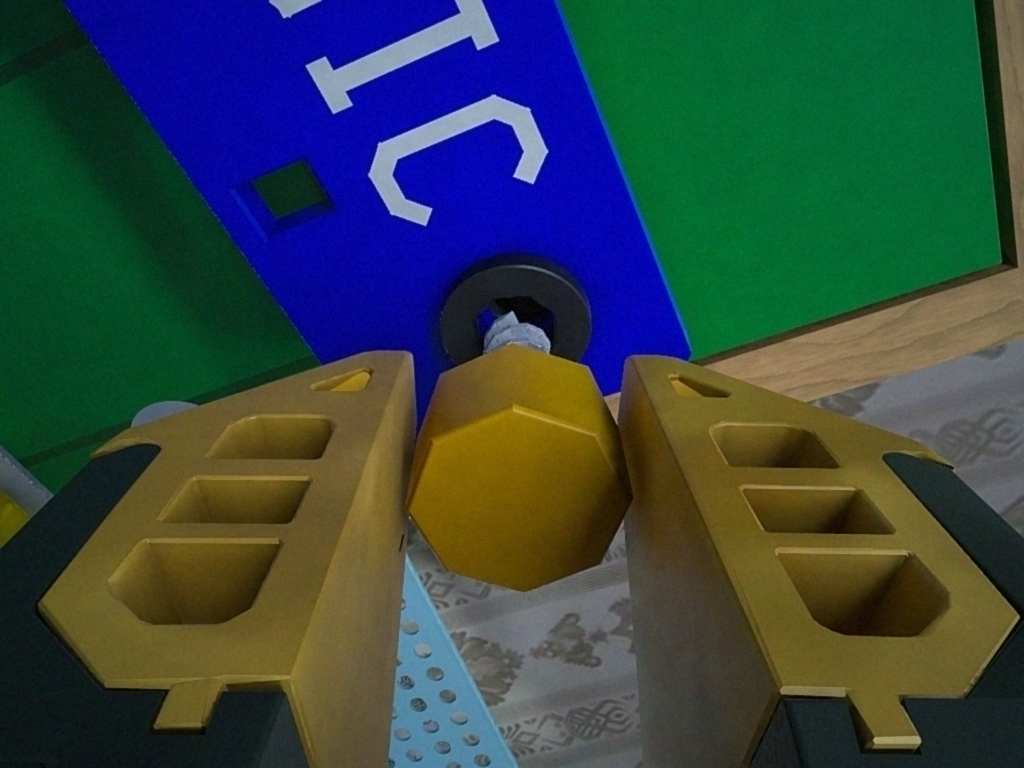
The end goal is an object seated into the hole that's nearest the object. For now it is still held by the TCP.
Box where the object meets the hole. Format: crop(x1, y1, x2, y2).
crop(320, 150, 690, 520)
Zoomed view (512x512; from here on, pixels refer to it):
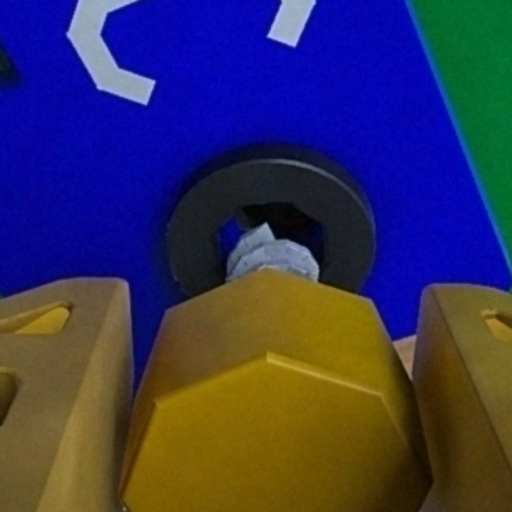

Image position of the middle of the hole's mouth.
(271, 250)

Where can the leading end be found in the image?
(271, 262)

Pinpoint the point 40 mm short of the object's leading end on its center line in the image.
(274, 460)

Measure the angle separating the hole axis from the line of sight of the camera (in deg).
35.6°

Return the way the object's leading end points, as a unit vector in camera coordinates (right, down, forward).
[0.00, -0.46, 0.89]

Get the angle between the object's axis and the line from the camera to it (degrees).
24.8°

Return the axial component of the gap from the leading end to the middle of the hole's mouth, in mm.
2 mm

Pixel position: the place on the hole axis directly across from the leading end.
(271, 260)

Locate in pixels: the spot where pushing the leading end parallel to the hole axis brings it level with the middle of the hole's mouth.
(271, 252)

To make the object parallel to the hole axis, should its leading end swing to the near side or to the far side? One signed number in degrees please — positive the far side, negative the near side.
-11.3

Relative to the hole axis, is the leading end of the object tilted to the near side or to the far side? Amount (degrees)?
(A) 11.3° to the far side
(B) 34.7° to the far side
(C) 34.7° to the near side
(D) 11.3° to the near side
A

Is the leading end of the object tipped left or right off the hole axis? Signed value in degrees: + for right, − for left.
-0.7

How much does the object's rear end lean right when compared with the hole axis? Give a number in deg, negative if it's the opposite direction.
0.7

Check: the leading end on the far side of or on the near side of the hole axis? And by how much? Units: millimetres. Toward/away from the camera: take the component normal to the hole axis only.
0 mm

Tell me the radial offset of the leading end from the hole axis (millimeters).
0 mm
